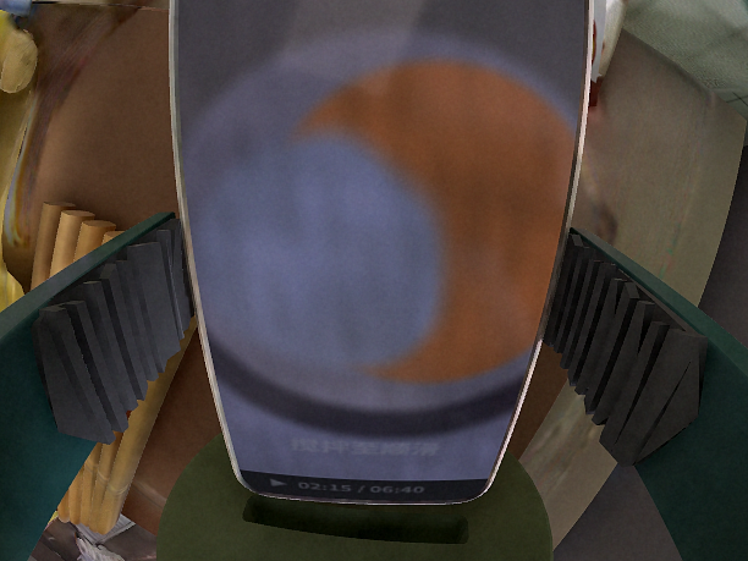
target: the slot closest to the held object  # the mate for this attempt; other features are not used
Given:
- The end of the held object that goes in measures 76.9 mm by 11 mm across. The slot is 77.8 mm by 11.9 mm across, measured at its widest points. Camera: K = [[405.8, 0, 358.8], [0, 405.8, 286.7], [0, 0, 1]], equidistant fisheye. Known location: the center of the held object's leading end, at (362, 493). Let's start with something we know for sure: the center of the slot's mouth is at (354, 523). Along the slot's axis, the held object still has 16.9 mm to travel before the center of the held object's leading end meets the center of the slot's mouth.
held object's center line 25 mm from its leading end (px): (365, 441)
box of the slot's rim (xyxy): [240, 493, 469, 543]
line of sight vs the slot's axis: 29°
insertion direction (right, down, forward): [-0.01, 0.88, 0.47]
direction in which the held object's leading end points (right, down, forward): [-0.03, 0.90, 0.44]
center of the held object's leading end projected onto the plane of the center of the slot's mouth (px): (361, 518)
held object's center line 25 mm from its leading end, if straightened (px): (363, 443)
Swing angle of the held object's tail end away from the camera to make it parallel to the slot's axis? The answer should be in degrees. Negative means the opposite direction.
-1
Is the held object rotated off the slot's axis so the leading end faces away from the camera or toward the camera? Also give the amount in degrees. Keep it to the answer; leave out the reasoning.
1° toward
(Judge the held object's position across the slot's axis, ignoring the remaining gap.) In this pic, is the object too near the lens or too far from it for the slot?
Too far
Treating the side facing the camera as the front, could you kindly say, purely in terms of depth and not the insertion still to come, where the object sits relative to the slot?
Behind it
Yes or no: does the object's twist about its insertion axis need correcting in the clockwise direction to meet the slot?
Yes
